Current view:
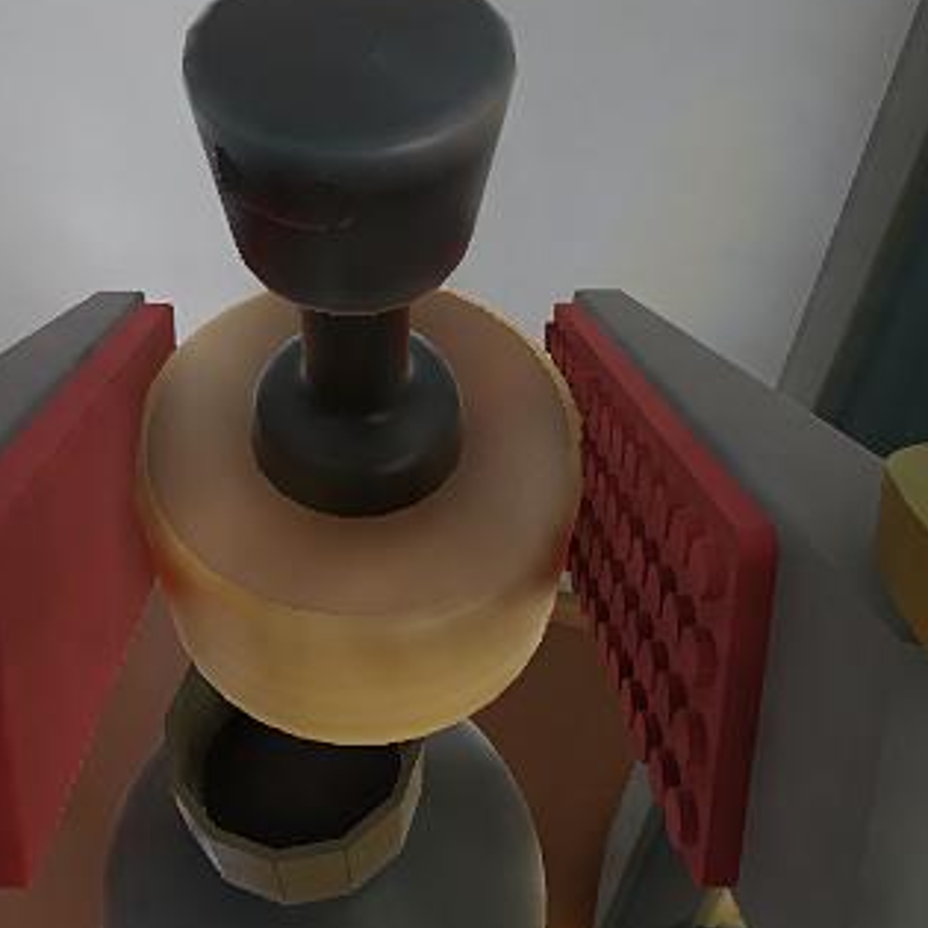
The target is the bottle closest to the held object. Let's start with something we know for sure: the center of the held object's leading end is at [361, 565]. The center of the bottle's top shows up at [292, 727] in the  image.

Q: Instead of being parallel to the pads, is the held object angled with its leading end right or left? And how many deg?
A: 0 degrees
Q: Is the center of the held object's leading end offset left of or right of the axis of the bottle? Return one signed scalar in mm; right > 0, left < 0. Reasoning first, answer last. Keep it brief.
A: Leading end at [361, 565], bottle at [292, 727]
Gap along the axis ≈ 35.1 mm
Pushed straight on, it lands at [368, 709]
Its miss has a component of 78.2 px right
Scale that way ≈ 8.2 px/mm
Offset = 78.2 / 8.2 = 9.5 mm
Answer: 9.5
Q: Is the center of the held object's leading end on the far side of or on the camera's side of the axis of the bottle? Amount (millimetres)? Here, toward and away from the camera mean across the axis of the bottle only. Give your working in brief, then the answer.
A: Leading end at [361, 565], bottle at [292, 727]
Gap along the axis ≈ 35.1 mm
Pushed straight on, it lands at [368, 709]
Its miss has a component of 7.5 px away from the camera
Scale that way ≈ 7.8 px/mm
Offset = 7.5 / 7.8 = 1.0 mm
Answer: far side, 1.0 mm
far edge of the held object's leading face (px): [338, 415]
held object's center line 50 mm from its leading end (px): [351, 151]
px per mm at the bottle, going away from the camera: 7.9
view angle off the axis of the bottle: 23 degrees
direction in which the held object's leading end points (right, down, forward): [0.01, 0.61, 0.79]
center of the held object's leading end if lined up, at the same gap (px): [264, 586]
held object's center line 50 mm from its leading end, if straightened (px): [340, 154]
